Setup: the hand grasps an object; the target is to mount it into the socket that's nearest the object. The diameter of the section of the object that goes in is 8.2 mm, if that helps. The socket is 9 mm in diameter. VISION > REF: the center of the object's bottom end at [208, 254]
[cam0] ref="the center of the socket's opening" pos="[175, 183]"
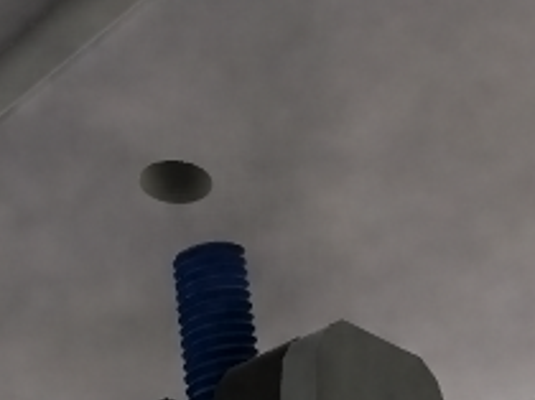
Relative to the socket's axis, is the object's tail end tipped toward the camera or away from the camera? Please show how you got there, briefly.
If it were straight, the object would be seen about 59° from end-on
It's seen about 69° from end-on
Its tail end leans 69 - 59 = 10° away from the camera, so its leading end points toward the camera
So: away
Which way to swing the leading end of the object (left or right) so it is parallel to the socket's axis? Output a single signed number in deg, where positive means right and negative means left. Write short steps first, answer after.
Leading end at [208, 254]
10 mm back along its center line: [219, 341]
If it were straight, that would be at [202, 336]
The difference has a component of 17.0 px right
At about 9.35 px/mm, that's 17.0 / 9.35 = 1.8 mm
Its tail end leans asin(1.8 / 10) = 10° that way, so its leading end points left
So: 10
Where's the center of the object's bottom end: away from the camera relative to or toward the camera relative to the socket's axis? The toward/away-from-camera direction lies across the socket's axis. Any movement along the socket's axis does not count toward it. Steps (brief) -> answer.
Leading end at [208, 254], socket at [175, 183]
Gap along the axis ≈ 12.3 mm
Pushed straight in, it lands at [215, 165]
Its miss has a component of 20.9 px toward the camera
Scale that way ≈ 4.76 px/mm
Offset = 20.9 / 4.76 = 4.4 mm
So: toward
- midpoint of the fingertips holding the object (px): [243, 386]
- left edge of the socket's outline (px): [138, 180]
